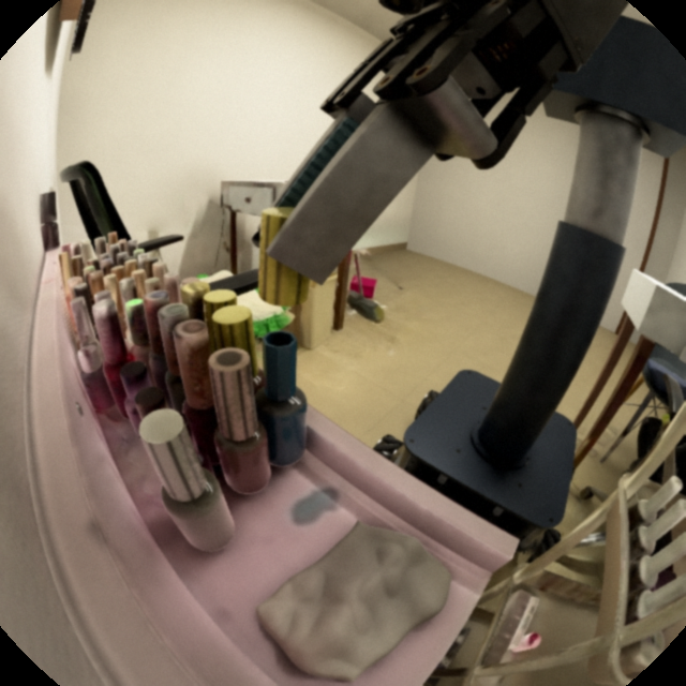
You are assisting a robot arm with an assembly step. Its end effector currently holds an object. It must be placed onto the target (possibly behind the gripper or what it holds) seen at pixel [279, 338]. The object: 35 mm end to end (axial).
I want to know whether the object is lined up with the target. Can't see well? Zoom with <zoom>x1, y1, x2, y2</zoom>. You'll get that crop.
<zoom>150, 170, 390, 410</zoom>
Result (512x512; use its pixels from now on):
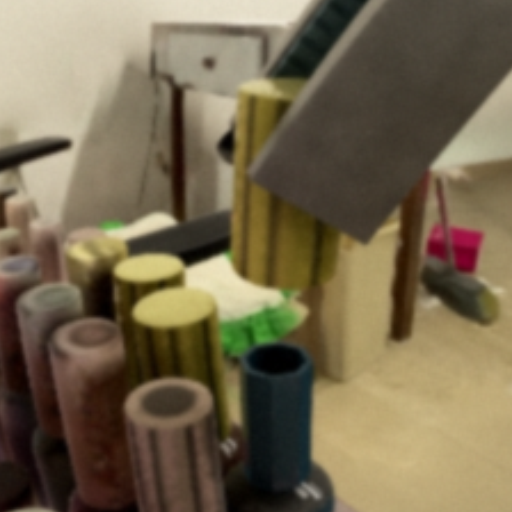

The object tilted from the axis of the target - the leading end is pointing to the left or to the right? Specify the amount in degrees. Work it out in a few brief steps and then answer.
Leading end at [285, 265]
30 mm back along its center line: [294, 115]
If it were straight, that would be at [291, 112]
The difference has a component of 3.4 px to the right
At about 5.61 px/mm, that's 3.4 / 5.61 = 0.6 mm
Its back end leans asin(0.6 / 30) = 1° that way, so its leading end points to the left
Answer: 1 degree left

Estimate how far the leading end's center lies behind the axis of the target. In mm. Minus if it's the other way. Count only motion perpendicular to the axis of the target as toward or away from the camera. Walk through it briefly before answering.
Leading end at [285, 265], target at [276, 359]
Gap along the axis ≈ 23.3 mm
Pushed straight on, it lands at [283, 367]
Its miss has a component of 8.3 px toward the viewer
Scale that way ≈ 2.41 px/mm
Offset = 8.3 / 2.41 = 3.4 mm
Answer: -3.4

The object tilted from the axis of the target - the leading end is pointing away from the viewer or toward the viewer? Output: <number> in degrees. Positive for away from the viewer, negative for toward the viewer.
4

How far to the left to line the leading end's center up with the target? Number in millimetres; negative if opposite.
1.6

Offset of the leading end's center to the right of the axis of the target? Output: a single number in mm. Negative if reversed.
1.6

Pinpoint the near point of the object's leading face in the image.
[284, 291]

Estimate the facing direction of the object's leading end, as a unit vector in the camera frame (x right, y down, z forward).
[-0.14, 0.82, 0.56]

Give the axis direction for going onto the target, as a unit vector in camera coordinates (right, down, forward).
[-0.11, 0.85, 0.51]
